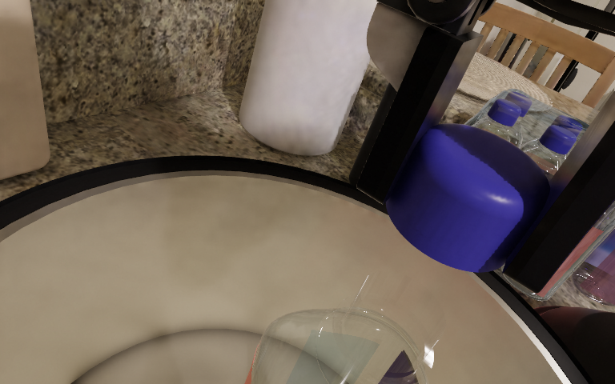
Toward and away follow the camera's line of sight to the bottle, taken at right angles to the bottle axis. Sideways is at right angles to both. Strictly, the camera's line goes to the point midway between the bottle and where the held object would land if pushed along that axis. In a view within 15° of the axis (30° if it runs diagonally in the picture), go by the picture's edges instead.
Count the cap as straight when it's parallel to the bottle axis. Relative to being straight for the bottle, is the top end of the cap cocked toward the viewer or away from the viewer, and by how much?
Toward the viewer, 4.6°

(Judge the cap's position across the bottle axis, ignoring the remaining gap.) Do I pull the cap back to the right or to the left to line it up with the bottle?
right
